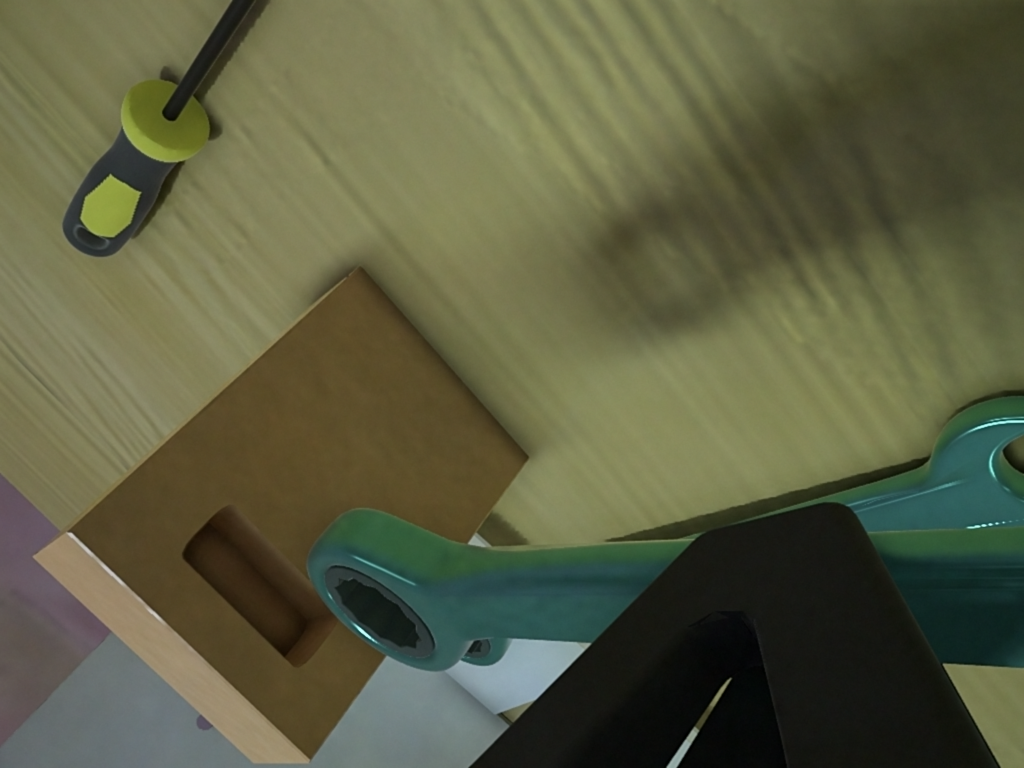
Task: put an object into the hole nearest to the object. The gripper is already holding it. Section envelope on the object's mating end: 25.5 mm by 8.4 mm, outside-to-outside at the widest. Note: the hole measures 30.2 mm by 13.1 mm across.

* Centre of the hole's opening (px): (264, 585)
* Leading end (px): (346, 590)
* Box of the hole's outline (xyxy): [176, 499, 344, 672]
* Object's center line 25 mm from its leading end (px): (448, 591)
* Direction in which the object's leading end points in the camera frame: [-0.65, 0.15, 0.74]
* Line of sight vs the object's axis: 31 deg
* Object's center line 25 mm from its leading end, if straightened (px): (437, 564)
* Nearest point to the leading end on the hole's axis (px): (355, 554)
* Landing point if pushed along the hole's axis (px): (254, 616)
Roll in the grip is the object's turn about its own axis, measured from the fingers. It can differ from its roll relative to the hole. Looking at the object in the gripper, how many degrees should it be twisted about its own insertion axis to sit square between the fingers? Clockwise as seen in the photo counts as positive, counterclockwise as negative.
2°
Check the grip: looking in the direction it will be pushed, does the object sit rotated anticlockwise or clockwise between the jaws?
It sits rotated anticlockwise between the jaws.
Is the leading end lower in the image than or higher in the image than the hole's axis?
Lower
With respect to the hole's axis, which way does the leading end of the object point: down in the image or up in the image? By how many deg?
Up, 9 deg
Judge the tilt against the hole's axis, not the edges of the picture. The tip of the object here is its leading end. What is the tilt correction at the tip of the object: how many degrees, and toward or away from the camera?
2° away from the camera
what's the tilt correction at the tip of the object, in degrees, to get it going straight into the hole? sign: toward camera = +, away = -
-2°
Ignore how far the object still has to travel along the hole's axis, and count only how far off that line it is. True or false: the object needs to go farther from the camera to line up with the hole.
True
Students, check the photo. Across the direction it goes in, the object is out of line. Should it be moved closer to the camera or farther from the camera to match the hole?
Farther
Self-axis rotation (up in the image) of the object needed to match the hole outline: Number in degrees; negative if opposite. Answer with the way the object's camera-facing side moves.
1
